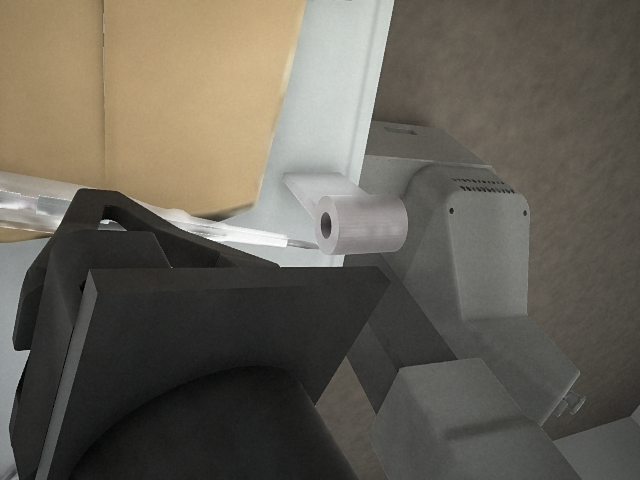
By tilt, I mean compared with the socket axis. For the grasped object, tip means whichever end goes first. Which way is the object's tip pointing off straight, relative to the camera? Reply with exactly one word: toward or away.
away
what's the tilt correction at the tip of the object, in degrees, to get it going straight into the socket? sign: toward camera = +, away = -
+7°
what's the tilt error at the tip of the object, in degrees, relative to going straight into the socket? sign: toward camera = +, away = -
-7°
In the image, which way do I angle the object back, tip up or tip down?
Tip up
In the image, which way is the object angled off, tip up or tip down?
Tip down
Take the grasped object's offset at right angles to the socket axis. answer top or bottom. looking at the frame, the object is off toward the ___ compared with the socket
bottom
